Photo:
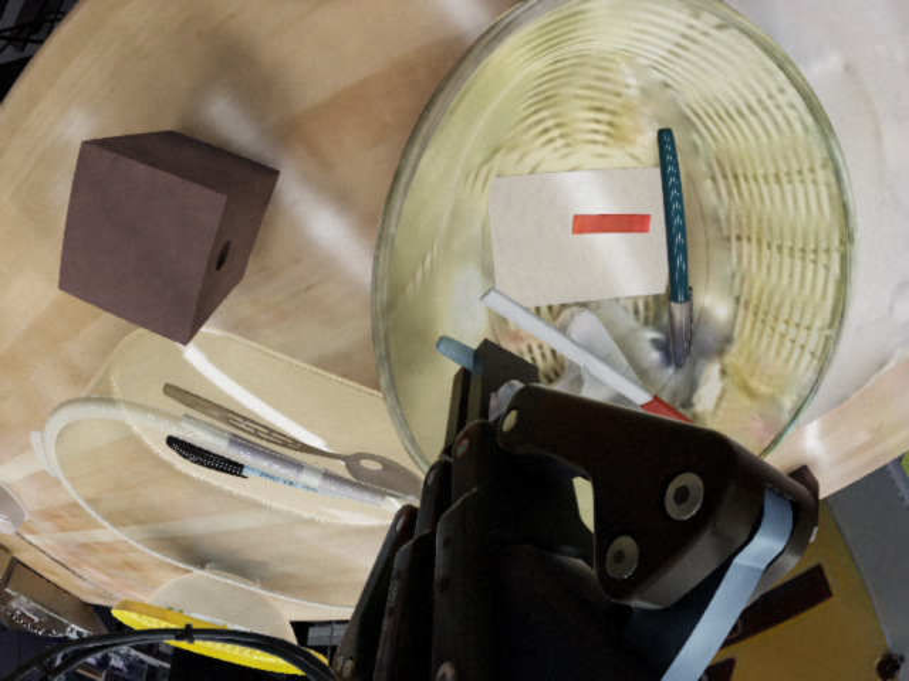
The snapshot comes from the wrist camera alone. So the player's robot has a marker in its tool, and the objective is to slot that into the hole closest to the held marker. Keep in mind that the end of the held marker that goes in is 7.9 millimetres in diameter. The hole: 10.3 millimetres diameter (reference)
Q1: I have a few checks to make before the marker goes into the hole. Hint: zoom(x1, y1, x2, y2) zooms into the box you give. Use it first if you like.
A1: zoom(110, 70, 500, 460)
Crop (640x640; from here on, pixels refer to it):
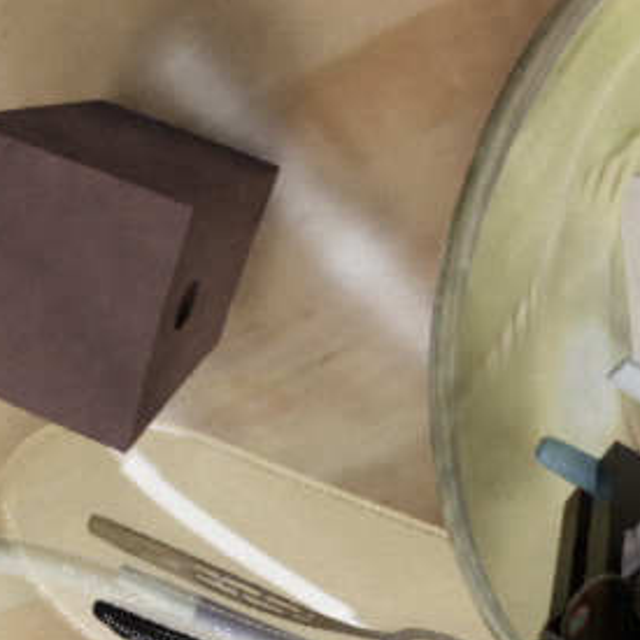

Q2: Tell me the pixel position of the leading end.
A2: (538, 446)

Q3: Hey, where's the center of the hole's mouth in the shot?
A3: (186, 305)

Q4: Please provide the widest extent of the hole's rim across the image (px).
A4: 56 px

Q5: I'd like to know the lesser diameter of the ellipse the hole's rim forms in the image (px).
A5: 12 px

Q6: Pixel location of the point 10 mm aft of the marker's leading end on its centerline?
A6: (582, 469)

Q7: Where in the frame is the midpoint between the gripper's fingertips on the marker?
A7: (631, 495)

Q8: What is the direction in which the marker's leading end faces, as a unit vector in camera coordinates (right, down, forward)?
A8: [-0.86, -0.47, -0.20]

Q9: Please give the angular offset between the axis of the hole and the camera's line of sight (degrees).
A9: 77 degrees

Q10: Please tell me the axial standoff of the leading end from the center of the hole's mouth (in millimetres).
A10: 72.8 mm

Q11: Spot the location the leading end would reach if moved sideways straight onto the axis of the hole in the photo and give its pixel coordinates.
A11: (534, 444)

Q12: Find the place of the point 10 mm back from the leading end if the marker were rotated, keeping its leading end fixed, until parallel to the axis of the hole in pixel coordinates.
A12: (583, 463)

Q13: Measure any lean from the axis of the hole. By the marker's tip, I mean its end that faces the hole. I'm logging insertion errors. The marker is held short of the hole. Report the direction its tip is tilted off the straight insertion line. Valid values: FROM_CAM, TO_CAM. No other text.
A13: FROM_CAM

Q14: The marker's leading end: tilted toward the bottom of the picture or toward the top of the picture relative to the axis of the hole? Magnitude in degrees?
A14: up, 7 degrees
